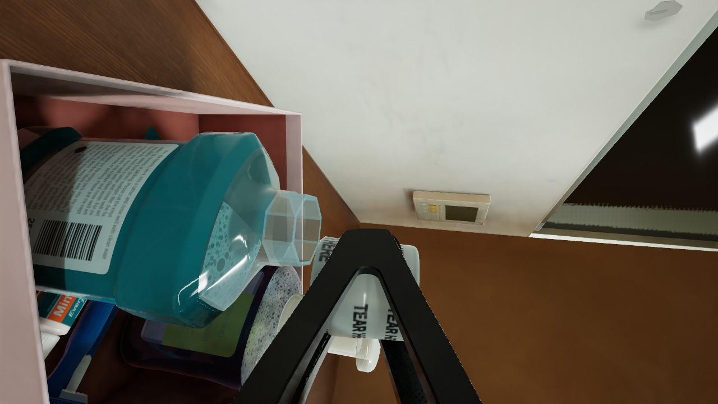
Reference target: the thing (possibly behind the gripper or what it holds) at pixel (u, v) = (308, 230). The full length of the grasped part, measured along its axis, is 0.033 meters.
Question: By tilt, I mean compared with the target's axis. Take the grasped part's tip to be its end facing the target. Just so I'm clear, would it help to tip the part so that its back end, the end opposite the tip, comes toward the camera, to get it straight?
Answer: Yes
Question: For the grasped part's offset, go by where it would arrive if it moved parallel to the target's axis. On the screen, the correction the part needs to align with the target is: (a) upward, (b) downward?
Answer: (a) upward
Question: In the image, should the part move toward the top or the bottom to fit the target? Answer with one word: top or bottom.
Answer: top
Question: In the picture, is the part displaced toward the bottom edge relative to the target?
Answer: Yes
